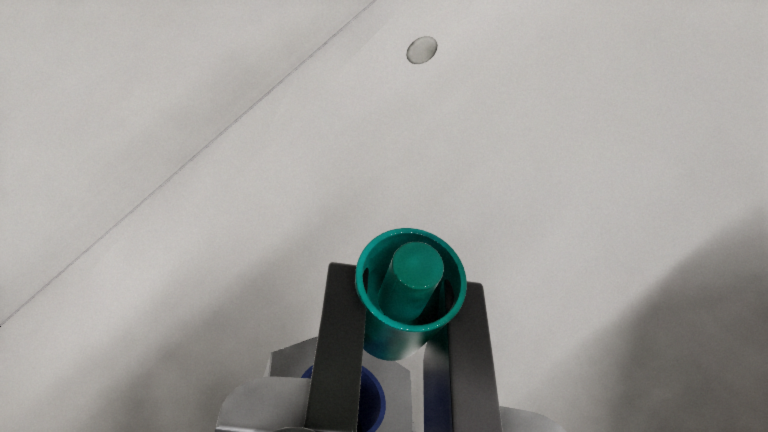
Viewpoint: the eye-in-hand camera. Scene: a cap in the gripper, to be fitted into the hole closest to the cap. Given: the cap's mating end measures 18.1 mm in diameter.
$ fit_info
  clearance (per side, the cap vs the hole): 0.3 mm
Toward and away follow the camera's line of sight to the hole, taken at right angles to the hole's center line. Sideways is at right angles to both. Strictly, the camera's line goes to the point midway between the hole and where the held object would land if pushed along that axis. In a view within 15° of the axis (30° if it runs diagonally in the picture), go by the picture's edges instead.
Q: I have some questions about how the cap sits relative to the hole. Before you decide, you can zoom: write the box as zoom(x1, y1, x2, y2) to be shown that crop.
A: zoom(240, 132, 540, 432)
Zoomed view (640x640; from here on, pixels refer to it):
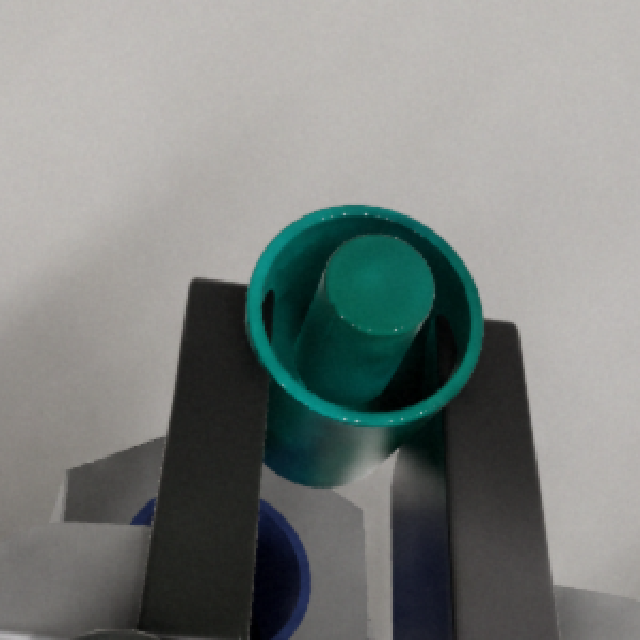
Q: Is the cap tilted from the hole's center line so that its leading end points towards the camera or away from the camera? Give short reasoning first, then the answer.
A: Leading end at [319, 409]
20 mm back along its center line: [360, 323]
If it were straight, that would be at [387, 278]
The difference has a component of 47.1 px towards the camera
At about 9.15 px/mm, that's 47.1 / 9.15 = 5.1 mm
Its rear end leans asin(5.1 / 20) = 15° that way, so its leading end points away from the camera
Final answer: Away
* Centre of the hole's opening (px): [216, 569]
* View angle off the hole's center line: 30°
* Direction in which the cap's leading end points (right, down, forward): [-0.16, 0.48, 0.86]
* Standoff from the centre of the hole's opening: 32.8 mm
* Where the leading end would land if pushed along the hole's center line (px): [233, 574]
